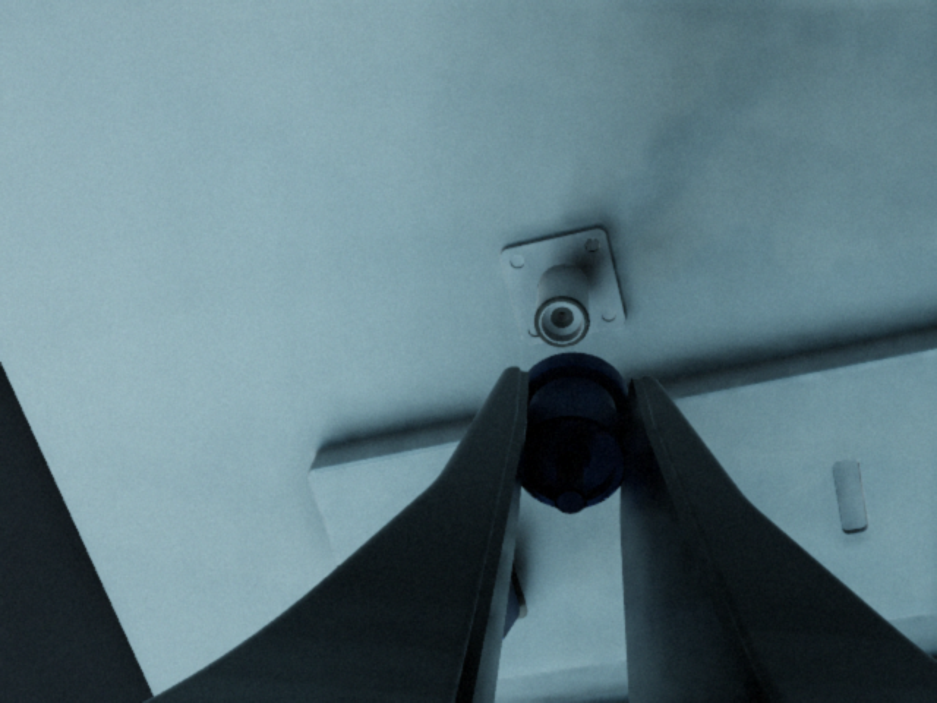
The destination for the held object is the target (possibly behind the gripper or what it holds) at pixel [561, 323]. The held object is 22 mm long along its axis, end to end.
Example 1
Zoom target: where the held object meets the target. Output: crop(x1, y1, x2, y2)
crop(400, 230, 730, 560)
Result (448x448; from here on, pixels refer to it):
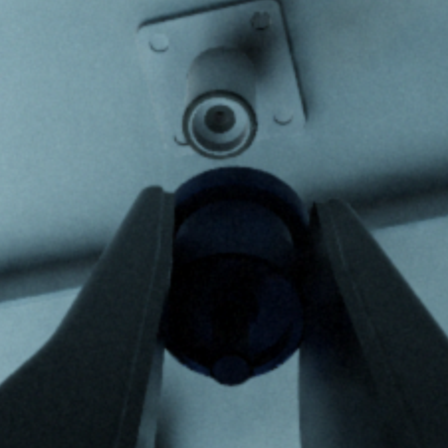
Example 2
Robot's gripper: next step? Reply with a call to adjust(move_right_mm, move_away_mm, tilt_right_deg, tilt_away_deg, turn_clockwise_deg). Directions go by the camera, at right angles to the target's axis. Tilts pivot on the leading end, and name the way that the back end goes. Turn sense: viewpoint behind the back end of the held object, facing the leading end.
adjust(-1.9, 0.1, 0, -6, 0)
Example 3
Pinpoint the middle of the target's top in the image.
(219, 126)
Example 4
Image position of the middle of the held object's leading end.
(234, 229)
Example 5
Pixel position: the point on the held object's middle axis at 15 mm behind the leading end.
(232, 319)
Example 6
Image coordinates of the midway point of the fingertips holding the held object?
(234, 221)
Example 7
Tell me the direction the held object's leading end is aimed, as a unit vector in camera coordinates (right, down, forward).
[0.09, -0.49, 0.87]
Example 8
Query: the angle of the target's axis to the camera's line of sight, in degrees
22
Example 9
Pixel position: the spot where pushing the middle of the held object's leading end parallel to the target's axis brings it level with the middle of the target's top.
(236, 126)
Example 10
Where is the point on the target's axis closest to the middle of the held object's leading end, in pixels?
(215, 229)
